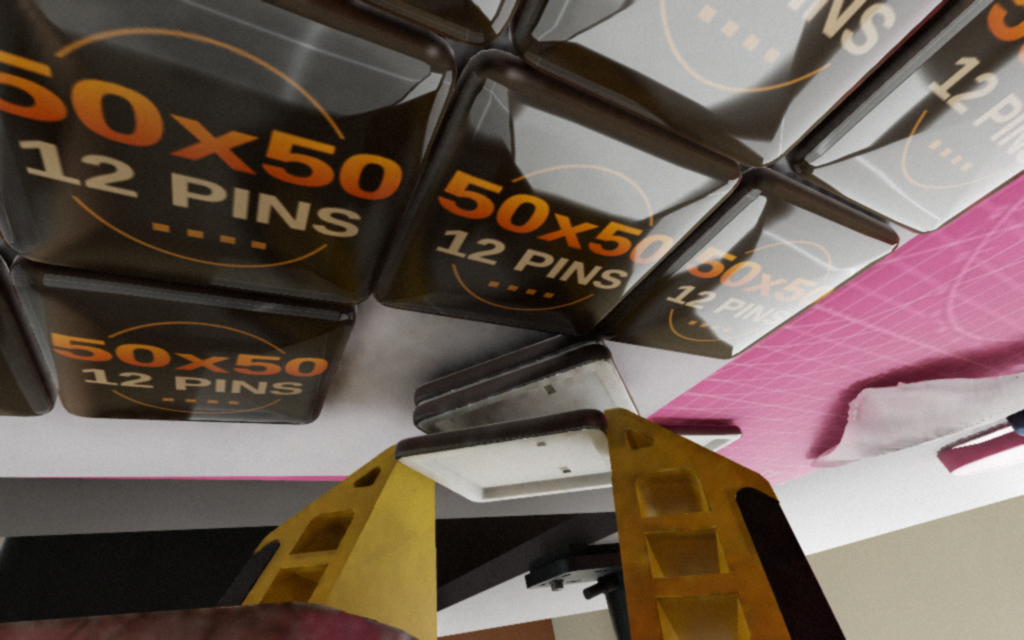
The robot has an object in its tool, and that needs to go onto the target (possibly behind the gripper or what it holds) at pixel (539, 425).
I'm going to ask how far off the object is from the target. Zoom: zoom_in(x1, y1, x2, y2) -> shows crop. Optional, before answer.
zoom_in(260, 100, 800, 640)
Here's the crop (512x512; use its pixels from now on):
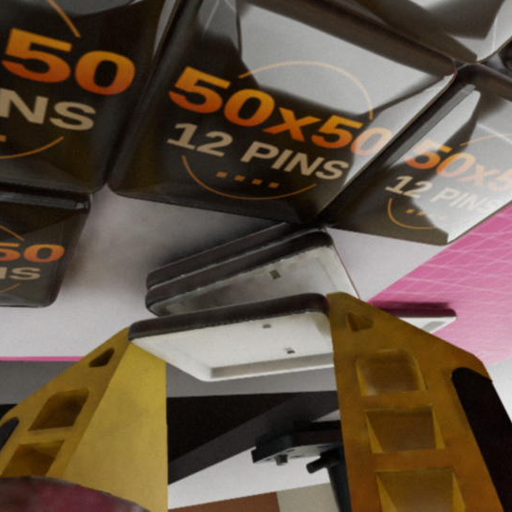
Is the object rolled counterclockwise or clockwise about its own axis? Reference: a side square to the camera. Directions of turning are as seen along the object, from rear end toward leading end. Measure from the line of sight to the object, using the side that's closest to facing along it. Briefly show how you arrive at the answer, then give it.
Across its leading end, its midline runs from (174, 342) to (335, 318)
Square to the camera, that would run from (166, 334) to (335, 327)
So it's rolled about 17° counterclockwise
So: Counterclockwise
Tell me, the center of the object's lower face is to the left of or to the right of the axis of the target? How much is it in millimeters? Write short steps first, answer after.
Leading end at (250, 330), target at (264, 308)
Gap along the axis ≈ 5.0 mm
Pushed straight on, it lands at (247, 313)
Its miss has a component of 17.9 px left
Scale that way ≈ 3.54 px/mm
Offset = 17.9 / 3.54 = 5.1 mm
So: Left, 5.1 mm
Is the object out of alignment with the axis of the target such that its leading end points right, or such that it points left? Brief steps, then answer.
Leading end at (250, 330)
10 mm back along its center line: (252, 367)
If it were straight, that would be at (257, 366)
The difference has a component of 5.3 px left
At about 3.76 px/mm, that's 5.3 / 3.76 = 1.4 mm
Its rear end leans asin(1.4 / 10) = 8° that way, so its leading end points right
So: Right
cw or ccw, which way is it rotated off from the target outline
cw
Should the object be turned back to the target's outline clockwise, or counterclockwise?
counterclockwise
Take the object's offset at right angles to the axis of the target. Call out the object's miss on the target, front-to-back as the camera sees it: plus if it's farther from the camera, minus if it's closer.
+1.3 mm
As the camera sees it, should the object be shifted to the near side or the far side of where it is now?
the near side
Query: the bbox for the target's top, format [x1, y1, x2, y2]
[137, 240, 365, 354]
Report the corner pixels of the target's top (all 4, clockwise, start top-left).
(137, 307), (333, 240), (365, 309), (218, 354)
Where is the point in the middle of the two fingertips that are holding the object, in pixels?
(238, 317)
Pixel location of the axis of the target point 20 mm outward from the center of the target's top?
(280, 380)
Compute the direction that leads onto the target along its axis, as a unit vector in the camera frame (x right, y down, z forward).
[-0.17, -0.81, 0.56]
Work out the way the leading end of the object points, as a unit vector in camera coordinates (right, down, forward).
[-0.03, -0.84, 0.55]
